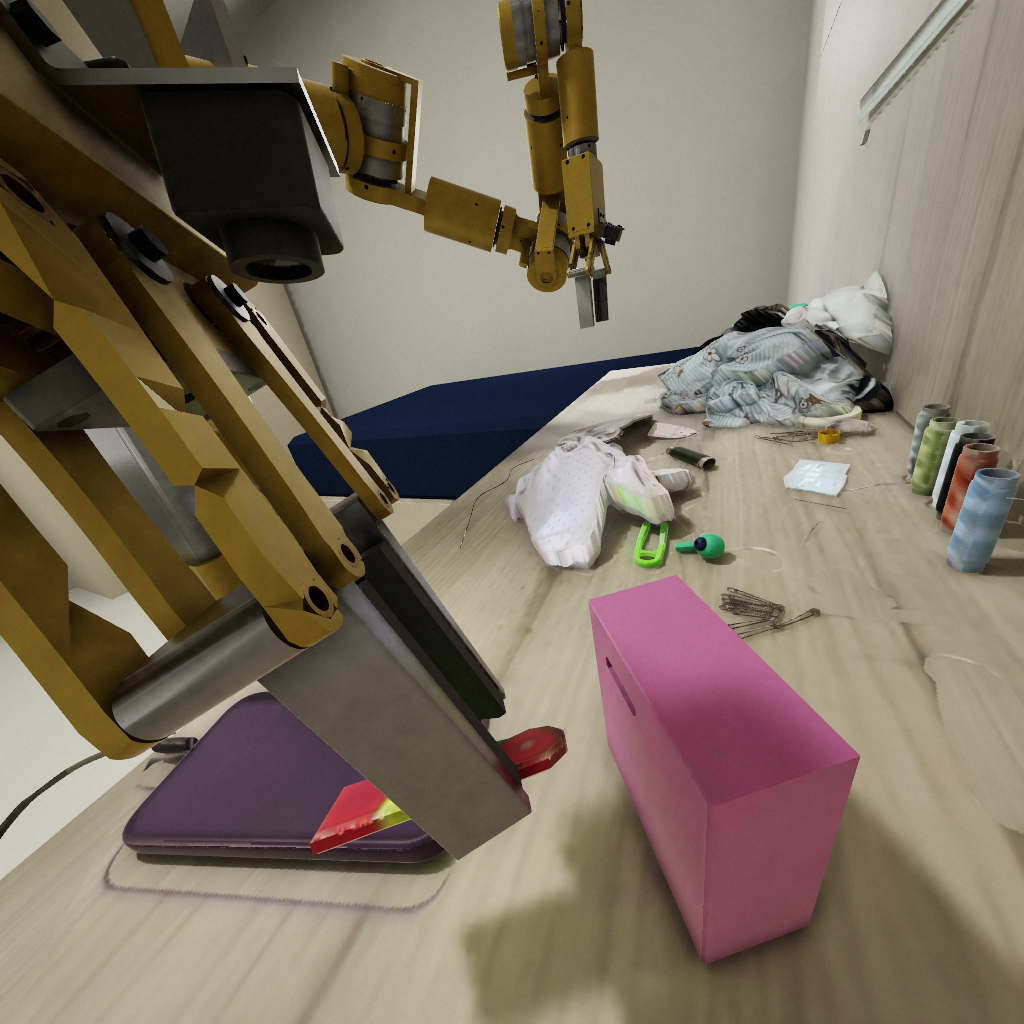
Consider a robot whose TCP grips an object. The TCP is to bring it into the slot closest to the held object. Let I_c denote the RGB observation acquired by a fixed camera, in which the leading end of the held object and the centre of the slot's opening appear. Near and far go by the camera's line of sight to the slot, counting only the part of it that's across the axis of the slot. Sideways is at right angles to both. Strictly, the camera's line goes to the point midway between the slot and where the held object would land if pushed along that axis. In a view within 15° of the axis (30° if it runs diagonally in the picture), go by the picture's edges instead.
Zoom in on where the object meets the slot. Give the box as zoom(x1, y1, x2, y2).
zoom(190, 450, 670, 930)
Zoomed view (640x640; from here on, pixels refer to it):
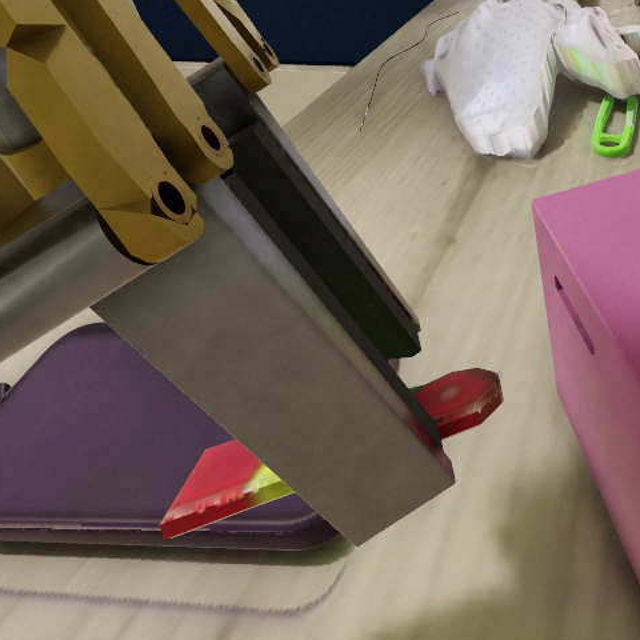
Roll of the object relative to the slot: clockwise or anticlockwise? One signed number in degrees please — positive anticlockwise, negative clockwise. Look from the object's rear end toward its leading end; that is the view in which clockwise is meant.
+30
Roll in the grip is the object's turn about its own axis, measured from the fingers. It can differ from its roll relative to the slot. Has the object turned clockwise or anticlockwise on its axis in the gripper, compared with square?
anticlockwise
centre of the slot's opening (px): (573,313)
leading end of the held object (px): (502,385)
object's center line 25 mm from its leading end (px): (395,421)
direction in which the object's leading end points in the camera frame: [0.96, -0.26, 0.10]
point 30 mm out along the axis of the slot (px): (450,351)
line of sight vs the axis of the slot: 78°
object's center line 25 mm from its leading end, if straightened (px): (394,419)
